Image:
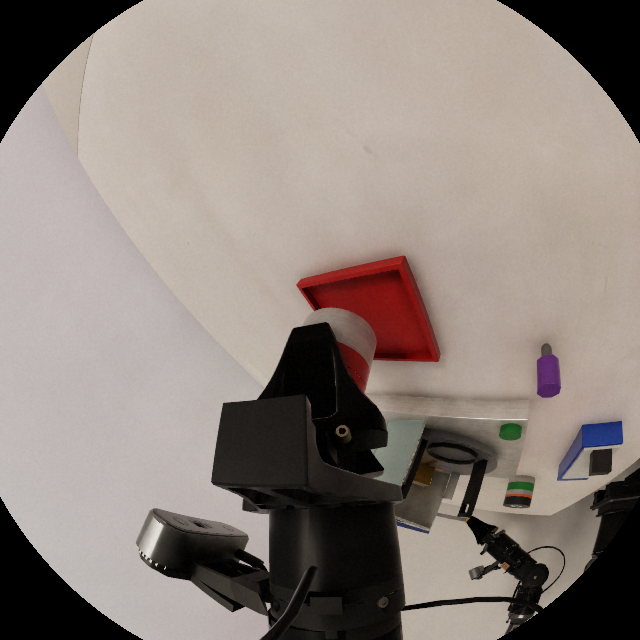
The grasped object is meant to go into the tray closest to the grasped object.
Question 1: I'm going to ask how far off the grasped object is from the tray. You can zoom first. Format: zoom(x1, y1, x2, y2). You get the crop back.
zoom(210, 180, 510, 480)
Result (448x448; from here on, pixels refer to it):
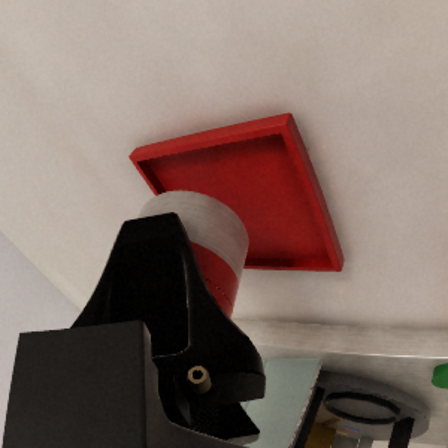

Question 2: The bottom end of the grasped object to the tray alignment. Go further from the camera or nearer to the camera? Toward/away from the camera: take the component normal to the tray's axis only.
further

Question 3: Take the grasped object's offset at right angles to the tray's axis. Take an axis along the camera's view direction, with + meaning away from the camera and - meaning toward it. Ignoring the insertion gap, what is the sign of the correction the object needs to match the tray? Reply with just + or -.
+

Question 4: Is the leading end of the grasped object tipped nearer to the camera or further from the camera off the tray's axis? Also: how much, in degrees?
5° further

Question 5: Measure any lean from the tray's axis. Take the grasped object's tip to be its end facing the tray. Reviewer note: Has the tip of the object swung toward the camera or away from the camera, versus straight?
The tip has swung 5° away from the camera.

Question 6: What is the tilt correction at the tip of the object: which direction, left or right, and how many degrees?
Right, 9°

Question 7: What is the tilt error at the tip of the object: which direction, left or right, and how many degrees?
Left, 9°
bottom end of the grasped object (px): (194,229)
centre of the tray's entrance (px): (235,214)
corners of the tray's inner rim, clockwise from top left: (135,161), (281,132), (333,268), (206,264)
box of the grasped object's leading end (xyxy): [142, 189, 248, 263]
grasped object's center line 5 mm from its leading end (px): (191,238)
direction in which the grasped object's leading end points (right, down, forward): [0.31, -0.70, 0.64]
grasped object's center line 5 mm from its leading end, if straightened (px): (189,237)
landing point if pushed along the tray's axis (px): (213,197)
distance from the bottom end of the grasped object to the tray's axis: 14.4 mm
